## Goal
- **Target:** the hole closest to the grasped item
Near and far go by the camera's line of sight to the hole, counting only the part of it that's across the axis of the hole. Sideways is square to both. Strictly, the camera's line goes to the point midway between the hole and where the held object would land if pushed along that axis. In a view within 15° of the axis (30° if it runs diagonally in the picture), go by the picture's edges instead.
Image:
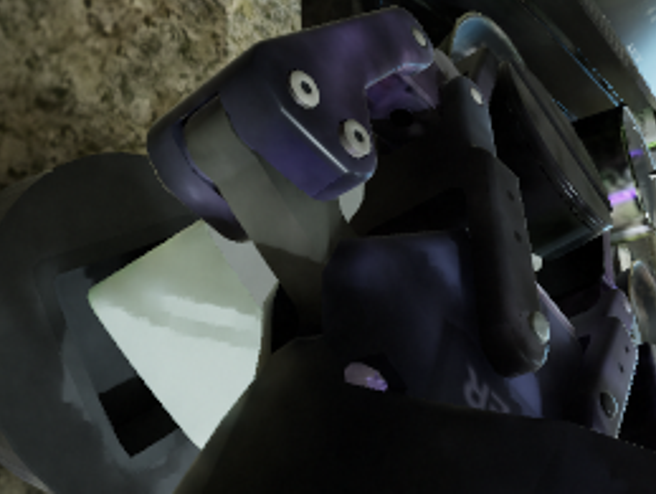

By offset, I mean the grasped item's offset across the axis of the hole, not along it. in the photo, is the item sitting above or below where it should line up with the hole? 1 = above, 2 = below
1

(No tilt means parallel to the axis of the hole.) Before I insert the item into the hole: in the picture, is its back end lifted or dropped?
Lifted

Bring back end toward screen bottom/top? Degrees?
Toward screen bottom, 14.6°

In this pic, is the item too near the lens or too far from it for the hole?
Too far

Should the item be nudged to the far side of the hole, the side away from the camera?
No

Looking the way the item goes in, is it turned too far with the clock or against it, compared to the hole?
Against it

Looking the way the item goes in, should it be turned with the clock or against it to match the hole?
With it

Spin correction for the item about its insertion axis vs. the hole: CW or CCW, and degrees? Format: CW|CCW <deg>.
CW 8.2
